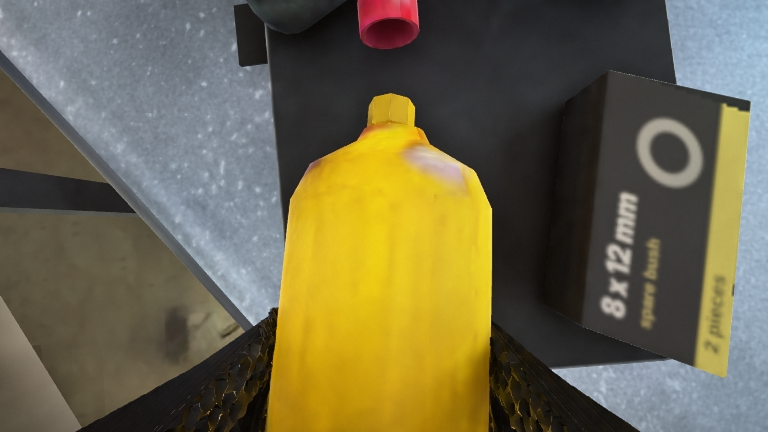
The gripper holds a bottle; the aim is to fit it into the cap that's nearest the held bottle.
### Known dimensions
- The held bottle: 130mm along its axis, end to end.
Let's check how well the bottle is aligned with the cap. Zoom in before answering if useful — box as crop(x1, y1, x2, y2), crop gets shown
crop(230, 0, 530, 300)
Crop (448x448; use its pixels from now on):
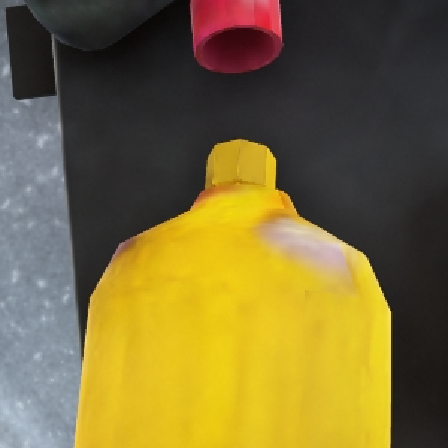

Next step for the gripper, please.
Swing the bottle's rear end 7° to the right and 14° further from the camera, pivoting on its leading end. Shift the bottle 2 mm further from the camera. Then guide it straight in.

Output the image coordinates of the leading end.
[241, 159]

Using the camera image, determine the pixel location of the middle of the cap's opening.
[238, 50]

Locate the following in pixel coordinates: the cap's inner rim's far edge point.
[239, 70]

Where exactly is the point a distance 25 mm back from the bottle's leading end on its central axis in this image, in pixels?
[234, 266]

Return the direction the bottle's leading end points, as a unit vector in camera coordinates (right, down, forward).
[0.07, -0.98, 0.19]

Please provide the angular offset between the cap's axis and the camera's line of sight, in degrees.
62

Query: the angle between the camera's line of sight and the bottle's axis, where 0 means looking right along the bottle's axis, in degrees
59

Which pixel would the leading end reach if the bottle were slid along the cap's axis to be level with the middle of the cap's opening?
[235, 46]
